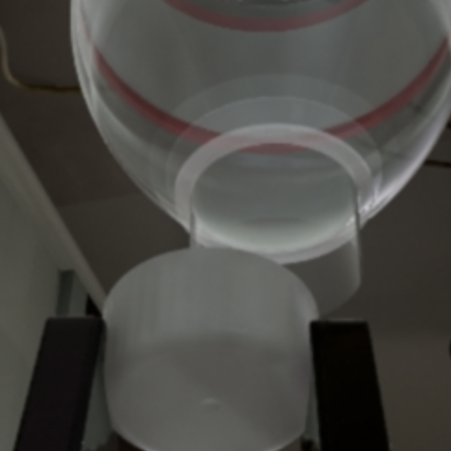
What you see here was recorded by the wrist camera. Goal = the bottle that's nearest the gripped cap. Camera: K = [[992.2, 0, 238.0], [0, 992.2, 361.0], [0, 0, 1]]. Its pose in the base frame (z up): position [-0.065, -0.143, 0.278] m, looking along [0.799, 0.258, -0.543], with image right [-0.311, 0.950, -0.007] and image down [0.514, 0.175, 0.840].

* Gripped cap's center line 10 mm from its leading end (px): [210, 387]
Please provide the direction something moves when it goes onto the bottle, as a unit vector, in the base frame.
[0.00, 0.00, -1.00]
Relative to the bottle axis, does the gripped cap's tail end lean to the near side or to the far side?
Near side
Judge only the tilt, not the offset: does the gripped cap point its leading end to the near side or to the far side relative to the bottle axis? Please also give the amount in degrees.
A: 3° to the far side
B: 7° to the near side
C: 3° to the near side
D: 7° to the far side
D
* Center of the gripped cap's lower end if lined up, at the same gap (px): [276, 341]
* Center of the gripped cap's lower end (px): [210, 325]
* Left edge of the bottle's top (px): [173, 203]
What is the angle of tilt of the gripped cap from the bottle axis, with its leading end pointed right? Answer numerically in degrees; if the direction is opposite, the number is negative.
-1
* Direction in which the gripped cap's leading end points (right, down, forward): [-0.01, -0.77, 0.64]
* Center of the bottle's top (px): [274, 204]
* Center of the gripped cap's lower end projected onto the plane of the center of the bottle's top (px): [214, 187]
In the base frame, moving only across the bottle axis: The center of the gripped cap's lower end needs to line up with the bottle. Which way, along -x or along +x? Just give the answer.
+x
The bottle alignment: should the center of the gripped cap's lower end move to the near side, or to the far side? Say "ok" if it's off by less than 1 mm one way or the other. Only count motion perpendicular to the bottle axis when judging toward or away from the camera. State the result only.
Far side
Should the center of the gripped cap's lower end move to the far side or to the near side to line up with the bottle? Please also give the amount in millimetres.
Far side, 3.5 mm
